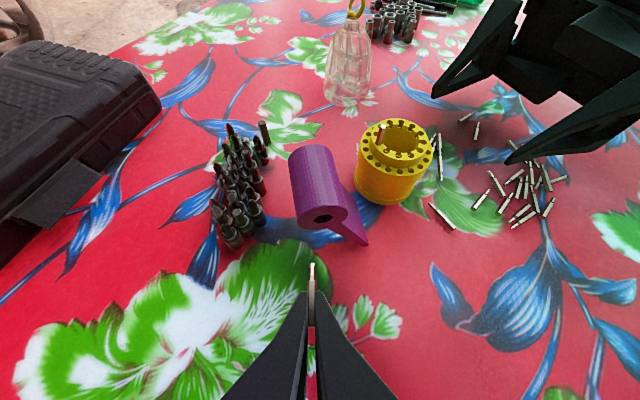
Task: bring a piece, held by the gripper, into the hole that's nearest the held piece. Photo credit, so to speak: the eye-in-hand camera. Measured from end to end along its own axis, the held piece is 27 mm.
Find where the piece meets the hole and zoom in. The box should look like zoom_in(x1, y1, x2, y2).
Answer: zoom_in(210, 150, 390, 330)
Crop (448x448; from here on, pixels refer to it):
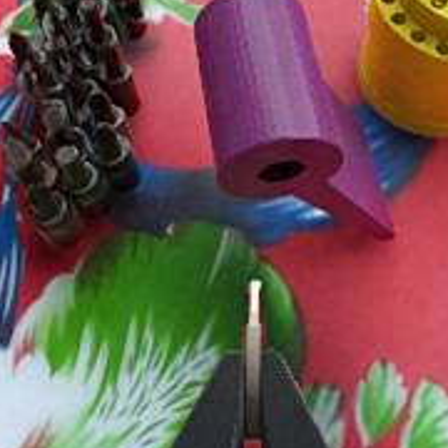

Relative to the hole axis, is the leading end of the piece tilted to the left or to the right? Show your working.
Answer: Leading end at (254, 281)
20 mm back along its center line: (253, 394)
If it were straight, that would be at (274, 393)
The difference has a component of 20.8 px to the left
At about 5.8 px/mm, that's 20.8 / 5.8 = 3.6 mm
Its back end leans asin(3.6 / 20) = 10° that way, so its leading end points to the right
So: Right

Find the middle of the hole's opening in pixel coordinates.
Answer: (281, 171)

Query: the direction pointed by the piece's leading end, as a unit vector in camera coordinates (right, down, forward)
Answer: [0.00, -0.84, 0.55]

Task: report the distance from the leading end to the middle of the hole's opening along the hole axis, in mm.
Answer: 20.6 mm

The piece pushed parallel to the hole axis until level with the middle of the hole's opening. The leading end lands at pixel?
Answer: (237, 184)
